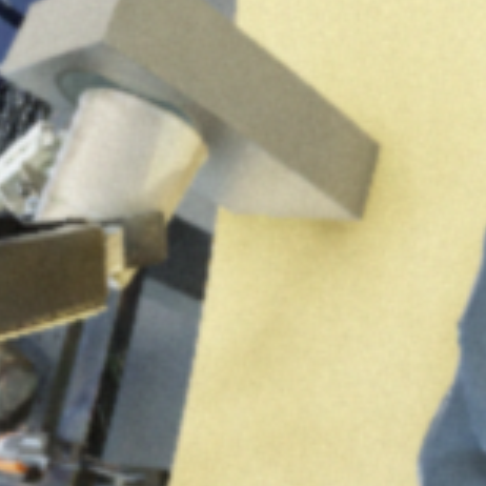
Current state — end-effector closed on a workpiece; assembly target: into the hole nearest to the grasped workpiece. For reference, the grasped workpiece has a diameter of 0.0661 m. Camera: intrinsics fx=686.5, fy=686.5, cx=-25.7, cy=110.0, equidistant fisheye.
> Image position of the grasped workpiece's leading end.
(143,127)
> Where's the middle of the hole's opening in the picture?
(128,108)
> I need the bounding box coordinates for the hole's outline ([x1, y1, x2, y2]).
[61, 72, 195, 141]
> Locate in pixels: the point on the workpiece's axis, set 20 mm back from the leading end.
(125,164)
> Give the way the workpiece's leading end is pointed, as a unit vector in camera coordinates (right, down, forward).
[0.49, -0.83, 0.27]
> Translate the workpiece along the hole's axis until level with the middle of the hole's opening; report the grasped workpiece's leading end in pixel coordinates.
(147,116)
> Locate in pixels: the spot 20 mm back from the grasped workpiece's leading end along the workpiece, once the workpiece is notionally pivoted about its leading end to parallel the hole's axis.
(128,166)
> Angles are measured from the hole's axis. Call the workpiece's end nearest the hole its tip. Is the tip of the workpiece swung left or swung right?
It's swung right.
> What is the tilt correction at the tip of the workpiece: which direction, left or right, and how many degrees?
Left, 4.6°
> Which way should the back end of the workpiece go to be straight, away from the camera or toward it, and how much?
Away from the camera, 2.8 degrees.
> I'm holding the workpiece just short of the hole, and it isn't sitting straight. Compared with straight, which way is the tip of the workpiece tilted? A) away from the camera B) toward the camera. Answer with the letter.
A
